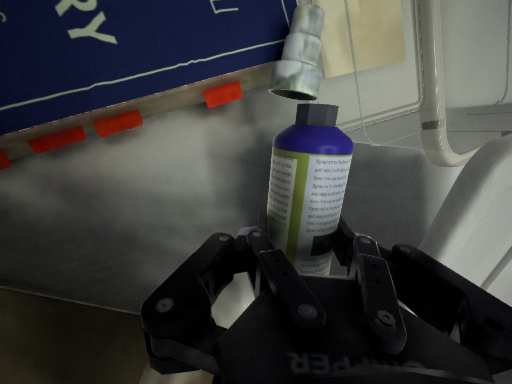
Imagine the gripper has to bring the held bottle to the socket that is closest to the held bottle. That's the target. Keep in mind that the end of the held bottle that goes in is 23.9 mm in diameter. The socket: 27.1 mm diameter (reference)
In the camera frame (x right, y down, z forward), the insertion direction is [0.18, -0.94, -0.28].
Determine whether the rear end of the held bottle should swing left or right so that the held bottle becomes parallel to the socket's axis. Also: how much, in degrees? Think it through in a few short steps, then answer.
Leading end at (317, 105)
50 mm back along its center line: (306, 183)
If it were straight, that would be at (298, 183)
The difference has a component of 8.4 px right
At about 1.49 px/mm, that's 8.4 / 1.49 = 5.6 mm
Its rear end leans asin(5.6 / 50) = 6° that way, so its leading end points left
Answer: left, 6 degrees

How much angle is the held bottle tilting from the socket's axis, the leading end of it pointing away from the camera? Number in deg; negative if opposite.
-3
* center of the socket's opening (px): (292, 95)
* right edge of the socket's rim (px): (313, 98)
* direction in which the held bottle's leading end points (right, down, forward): [0.06, -0.95, -0.31]
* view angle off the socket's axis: 81 degrees
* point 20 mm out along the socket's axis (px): (285, 127)
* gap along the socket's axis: 3.7 mm
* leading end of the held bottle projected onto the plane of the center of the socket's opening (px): (318, 99)
